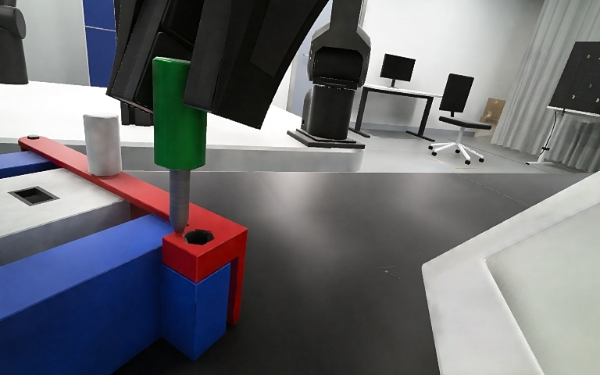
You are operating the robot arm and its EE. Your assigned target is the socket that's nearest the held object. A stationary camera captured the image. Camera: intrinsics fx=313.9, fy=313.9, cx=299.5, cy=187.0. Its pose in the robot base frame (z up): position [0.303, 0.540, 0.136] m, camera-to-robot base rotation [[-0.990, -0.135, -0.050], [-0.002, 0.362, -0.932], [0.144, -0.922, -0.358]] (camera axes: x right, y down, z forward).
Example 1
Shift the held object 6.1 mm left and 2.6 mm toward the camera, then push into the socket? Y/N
No. That move goes the wrong way. Move the held object 6.1 mm right and 2.6 mm toward the camera. Then slide it straight in.
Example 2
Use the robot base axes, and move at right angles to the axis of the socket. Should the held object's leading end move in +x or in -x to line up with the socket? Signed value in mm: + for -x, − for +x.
6.6
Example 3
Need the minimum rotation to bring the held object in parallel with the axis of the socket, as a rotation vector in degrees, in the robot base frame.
[1, 1, 0]
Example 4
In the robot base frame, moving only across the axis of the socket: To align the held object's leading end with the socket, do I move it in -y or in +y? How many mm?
+y, 0.6 mm
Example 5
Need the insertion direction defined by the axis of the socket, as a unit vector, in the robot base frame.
[0.00, 0.00, -1.00]
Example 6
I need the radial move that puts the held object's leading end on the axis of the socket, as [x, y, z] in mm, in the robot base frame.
[-6.6, 0.6, 0.0]
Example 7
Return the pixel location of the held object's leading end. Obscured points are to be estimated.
(179, 231)
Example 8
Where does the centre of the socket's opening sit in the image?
(198, 236)
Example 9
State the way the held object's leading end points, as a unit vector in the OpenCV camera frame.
[-0.15, 0.92, 0.37]
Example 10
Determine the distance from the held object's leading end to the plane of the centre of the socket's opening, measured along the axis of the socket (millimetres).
0.6 mm
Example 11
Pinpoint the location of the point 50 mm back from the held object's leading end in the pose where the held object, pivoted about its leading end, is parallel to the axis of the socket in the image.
(180, 72)
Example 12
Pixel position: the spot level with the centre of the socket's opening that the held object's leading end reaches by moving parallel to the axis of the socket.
(179, 233)
